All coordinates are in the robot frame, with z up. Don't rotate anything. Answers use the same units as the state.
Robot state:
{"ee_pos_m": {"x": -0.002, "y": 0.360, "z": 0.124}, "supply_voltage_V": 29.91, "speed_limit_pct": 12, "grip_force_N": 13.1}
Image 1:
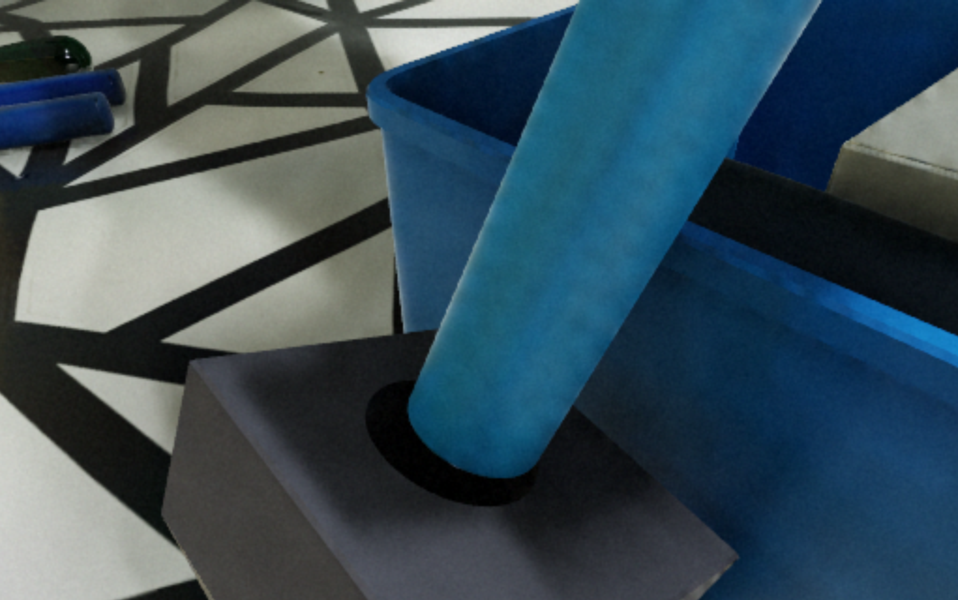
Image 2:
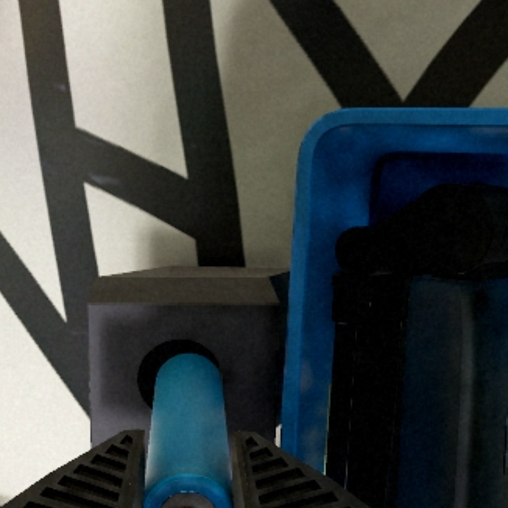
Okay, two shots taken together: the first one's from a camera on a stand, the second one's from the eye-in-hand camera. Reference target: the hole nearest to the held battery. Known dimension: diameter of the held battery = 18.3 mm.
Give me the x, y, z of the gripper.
{"x": -0.002, "y": 0.360, "z": 0.124}
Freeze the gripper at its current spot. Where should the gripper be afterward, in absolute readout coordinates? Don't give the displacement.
{"x": -0.002, "y": 0.360, "z": 0.124}
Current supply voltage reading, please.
29.91 V
